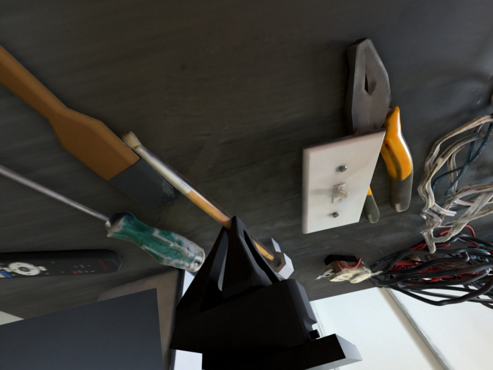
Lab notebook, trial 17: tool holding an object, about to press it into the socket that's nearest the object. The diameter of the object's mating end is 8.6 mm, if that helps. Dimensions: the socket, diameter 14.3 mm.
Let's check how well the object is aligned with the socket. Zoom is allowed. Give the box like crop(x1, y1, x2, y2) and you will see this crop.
crop(220, 190, 320, 290)
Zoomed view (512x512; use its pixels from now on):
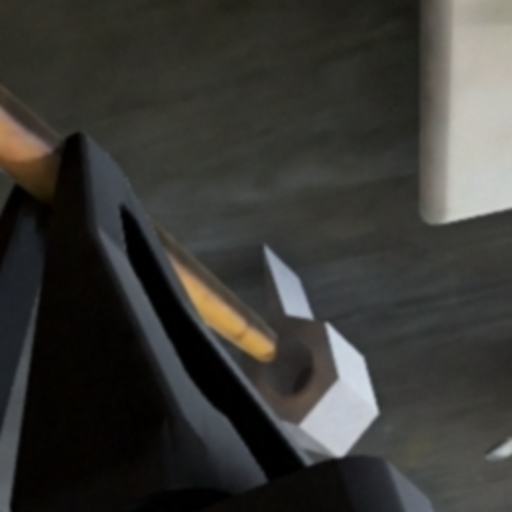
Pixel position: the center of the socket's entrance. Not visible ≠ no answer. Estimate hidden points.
(287, 366)
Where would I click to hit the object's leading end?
(268, 348)
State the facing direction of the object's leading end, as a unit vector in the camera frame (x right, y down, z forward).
[0.50, 0.60, 0.62]
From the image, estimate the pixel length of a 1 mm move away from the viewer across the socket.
3.6
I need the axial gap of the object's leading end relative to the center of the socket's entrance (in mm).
1.9 mm
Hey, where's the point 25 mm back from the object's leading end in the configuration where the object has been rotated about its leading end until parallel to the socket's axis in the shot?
(218, 305)
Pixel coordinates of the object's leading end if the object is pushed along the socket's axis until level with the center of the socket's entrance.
(272, 351)
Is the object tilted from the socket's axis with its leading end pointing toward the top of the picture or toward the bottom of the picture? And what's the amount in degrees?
up, 1 degree
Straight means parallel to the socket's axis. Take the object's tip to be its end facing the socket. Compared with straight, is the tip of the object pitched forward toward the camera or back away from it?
The tip is pitched back away from the camera.
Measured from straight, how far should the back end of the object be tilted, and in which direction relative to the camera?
7°, away from the camera
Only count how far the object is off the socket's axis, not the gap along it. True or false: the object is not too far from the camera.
False
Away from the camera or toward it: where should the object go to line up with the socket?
Toward it
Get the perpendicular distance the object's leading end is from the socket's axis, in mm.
5.9 mm
